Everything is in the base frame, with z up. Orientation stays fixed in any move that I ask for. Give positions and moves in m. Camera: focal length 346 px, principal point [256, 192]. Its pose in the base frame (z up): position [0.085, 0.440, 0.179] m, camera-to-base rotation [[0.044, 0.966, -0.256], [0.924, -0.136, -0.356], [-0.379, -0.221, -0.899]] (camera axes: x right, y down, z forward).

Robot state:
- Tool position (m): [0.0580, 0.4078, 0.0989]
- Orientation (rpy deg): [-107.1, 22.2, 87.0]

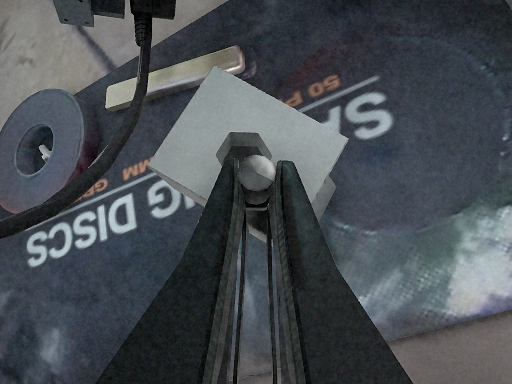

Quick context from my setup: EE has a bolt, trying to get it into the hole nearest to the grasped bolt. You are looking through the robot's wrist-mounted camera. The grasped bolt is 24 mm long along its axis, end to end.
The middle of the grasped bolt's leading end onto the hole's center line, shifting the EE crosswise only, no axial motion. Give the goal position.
[0.0457, 0.4055, 0.1010]
